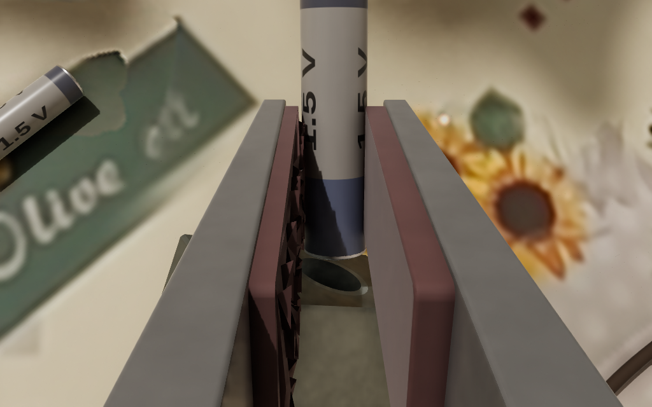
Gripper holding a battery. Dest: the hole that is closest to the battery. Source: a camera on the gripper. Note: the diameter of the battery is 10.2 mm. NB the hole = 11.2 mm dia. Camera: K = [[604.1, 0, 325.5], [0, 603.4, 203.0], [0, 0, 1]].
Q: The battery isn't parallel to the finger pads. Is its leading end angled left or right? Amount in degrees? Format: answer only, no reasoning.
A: Right, 1°
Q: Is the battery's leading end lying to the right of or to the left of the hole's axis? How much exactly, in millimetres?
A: 0 mm
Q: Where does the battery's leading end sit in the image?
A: [335, 257]
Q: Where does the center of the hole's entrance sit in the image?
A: [329, 274]
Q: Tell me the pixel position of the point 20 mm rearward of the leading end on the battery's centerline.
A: [334, 136]
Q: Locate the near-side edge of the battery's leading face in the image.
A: [331, 268]
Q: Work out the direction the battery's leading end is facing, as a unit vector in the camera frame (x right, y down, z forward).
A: [0.01, 0.97, 0.24]
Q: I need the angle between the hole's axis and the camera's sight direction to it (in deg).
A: 70°
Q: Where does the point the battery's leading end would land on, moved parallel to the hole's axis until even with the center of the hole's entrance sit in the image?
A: [328, 274]
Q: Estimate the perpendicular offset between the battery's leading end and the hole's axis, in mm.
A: 0 mm
